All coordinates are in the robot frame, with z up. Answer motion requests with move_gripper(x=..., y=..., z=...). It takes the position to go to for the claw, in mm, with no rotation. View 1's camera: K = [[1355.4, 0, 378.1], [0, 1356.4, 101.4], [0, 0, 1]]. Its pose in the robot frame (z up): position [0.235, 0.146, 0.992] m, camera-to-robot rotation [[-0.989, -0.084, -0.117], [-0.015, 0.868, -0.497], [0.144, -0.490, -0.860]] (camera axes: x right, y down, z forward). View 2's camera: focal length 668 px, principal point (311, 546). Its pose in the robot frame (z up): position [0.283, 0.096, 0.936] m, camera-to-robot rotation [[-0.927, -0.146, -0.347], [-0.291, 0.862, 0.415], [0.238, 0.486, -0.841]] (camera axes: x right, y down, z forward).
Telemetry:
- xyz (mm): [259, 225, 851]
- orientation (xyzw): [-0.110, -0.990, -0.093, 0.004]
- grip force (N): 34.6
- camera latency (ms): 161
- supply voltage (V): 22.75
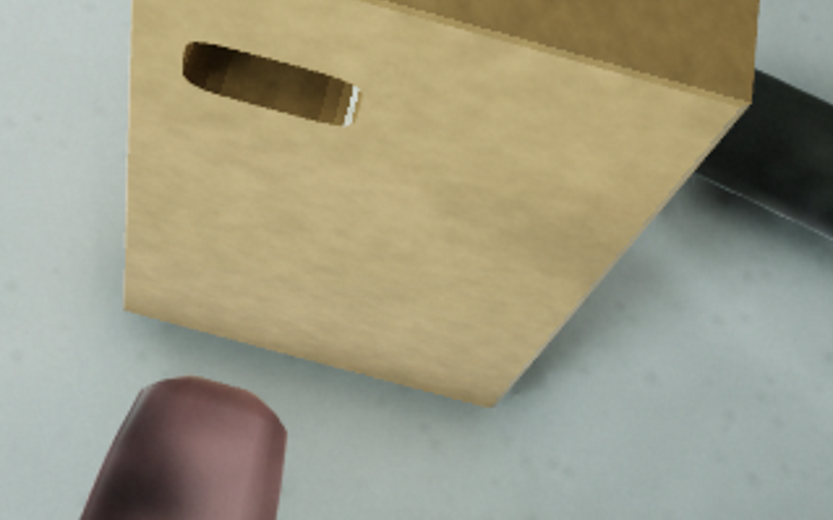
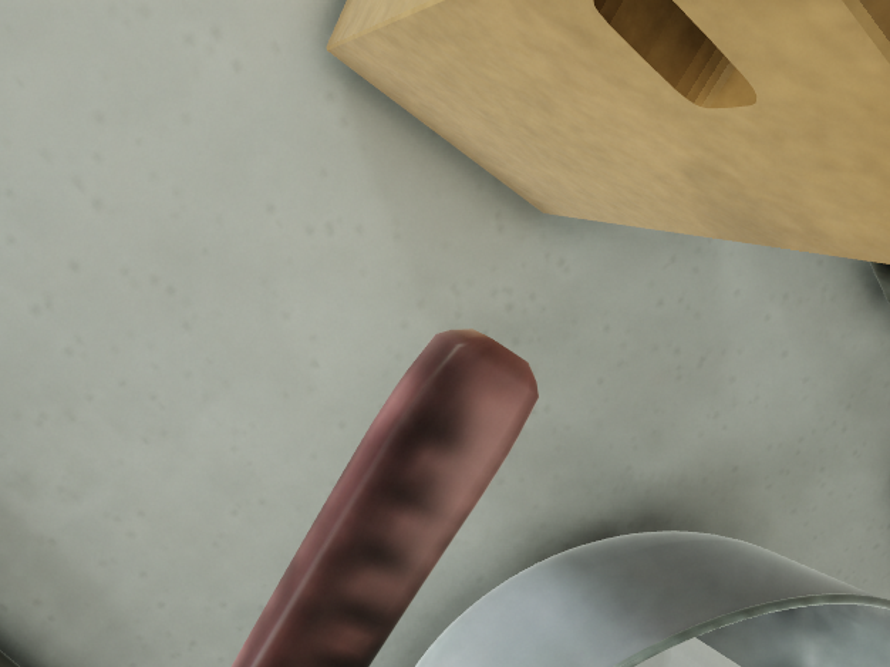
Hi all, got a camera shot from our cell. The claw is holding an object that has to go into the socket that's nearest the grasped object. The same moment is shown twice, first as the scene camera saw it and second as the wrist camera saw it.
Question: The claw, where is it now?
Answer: [259, 225, 851]

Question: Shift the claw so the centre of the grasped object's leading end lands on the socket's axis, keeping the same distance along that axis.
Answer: move_gripper(x=262, y=224, z=856)

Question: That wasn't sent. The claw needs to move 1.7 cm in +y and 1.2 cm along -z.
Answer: move_gripper(x=259, y=242, z=839)

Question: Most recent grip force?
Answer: 34.6 N
